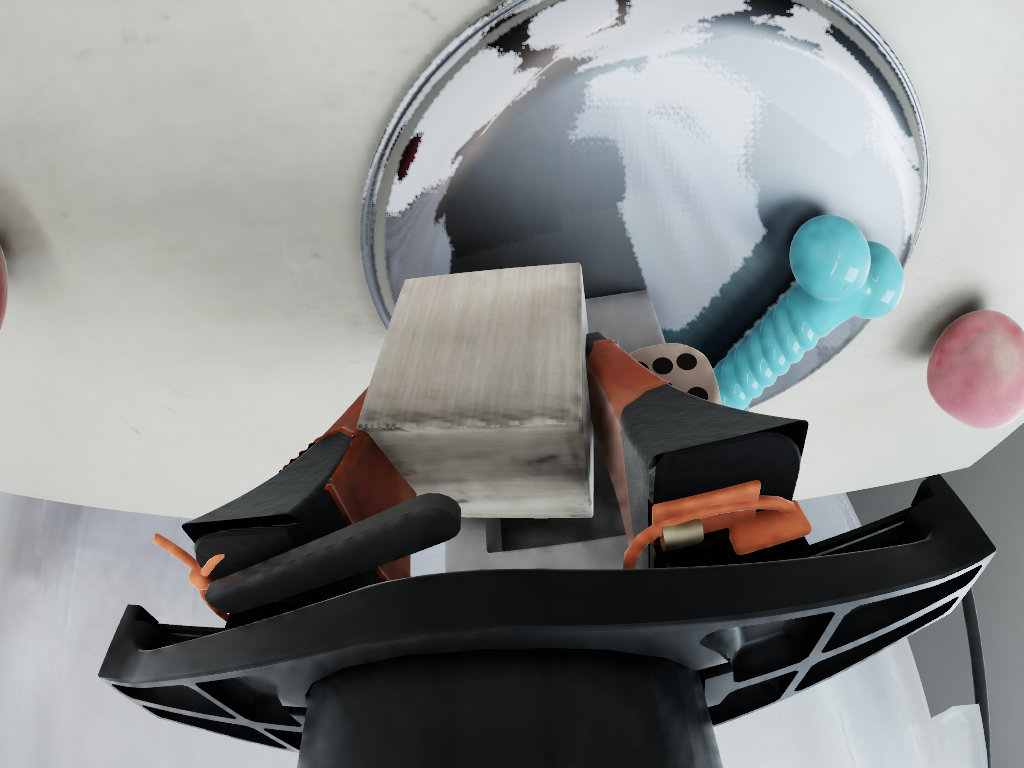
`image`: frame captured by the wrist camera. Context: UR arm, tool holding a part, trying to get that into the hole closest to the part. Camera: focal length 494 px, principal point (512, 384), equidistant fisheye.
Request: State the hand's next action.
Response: Swing the part's tail end 3° to the near side, pivoting on its leading end. Twist it 8° counterclockwise, as seen from its tail end. Shift the part 14 mm right and 8 mm to the near side. Then slide it straight in.
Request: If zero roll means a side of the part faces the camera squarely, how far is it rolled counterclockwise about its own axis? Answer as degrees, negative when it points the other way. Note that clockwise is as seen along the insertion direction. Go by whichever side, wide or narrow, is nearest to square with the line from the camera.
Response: -21
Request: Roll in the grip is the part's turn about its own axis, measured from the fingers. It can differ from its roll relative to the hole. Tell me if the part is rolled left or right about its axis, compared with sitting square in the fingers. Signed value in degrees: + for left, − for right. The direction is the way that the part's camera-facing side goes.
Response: +11
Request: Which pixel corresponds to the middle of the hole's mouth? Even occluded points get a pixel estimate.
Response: (565, 461)
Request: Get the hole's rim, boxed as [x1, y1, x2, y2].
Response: [480, 378, 666, 553]
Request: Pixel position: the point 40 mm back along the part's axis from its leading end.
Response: (483, 358)
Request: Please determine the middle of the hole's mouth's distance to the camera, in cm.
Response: 15.0 cm
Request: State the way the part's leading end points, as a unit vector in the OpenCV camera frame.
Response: [0.18, 0.61, 0.77]
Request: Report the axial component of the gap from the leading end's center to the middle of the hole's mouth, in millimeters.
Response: 4 mm
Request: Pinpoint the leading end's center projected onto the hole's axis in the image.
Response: (564, 454)
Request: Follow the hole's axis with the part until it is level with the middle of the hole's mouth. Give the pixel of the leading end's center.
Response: (516, 450)
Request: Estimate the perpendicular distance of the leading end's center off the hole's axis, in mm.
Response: 16 mm
